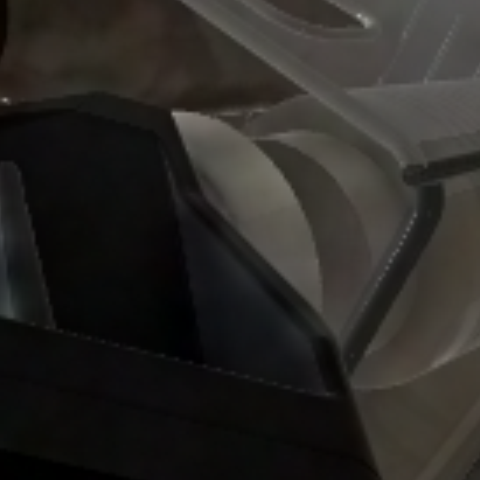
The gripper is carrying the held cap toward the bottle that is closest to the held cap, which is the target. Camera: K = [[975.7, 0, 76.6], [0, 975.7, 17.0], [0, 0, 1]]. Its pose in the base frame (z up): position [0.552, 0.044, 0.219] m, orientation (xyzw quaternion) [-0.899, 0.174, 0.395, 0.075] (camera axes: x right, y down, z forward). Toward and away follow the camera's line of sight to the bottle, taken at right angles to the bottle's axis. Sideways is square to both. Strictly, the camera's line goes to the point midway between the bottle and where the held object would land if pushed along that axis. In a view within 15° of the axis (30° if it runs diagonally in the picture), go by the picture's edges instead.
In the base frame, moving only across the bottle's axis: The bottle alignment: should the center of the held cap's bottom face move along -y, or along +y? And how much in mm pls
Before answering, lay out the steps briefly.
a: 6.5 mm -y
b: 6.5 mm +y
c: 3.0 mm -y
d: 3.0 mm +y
Move down in the image ≈ 3.0 mm, along [-0.01, -1.00, 0.00]
Move farther from the camera ≈ 0.0 mm, along [-1.00, 0.01, 0.00]
y: 3.0 × -1.0 + 0.0 × 0.01 = -3.0 mm
=> c
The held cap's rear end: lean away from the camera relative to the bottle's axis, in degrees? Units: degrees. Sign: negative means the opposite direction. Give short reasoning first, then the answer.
If it were straight, the held cap would be seen about 42° from end-on
It's seen about 42° from end-on
Its rear end leans 42 - 42 = 0°
=> 0
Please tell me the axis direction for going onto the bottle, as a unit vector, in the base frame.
[0.00, 0.00, -1.00]
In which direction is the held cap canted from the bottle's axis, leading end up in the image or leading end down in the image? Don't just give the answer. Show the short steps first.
Leading end at (194, 256)
10 mm back along its center line: (152, 271)
If it were straight, that would be at (151, 267)
The difference has a component of 4.3 px down in the image
At about 6.86 px/mm, that's 4.3 / 6.86 = 0.6 mm
Its rear end leans asin(0.6 / 10) = 3° that way, so its leading end points up in the image
=> Up
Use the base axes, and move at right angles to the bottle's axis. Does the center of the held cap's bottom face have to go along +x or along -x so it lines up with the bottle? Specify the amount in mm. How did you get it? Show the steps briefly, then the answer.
Move down in the image ≈ 3.0 mm, along [-0.01, -1.00, 0.00]
Move farther from the camera ≈ 0.0 mm, along [-1.00, 0.01, 0.00]
x: 3.0 × -0.01 + 0.0 × -1.0 = 0.0 mm
=> 0.0 mm
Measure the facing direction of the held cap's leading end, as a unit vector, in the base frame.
[-0.01, 0.06, -1.00]
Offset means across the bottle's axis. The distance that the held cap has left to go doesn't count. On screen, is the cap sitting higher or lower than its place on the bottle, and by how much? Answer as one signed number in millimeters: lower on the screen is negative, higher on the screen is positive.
+3.0 mm
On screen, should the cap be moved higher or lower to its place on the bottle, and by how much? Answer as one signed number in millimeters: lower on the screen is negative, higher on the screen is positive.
-3.0 mm
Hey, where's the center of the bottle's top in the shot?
(265, 256)
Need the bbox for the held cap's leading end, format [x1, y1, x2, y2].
[89, 111, 324, 406]
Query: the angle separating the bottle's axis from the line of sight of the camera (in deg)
39
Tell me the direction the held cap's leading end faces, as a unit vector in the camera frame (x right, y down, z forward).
[0.71, -0.06, 0.70]
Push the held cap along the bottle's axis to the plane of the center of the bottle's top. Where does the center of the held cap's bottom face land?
(260, 239)
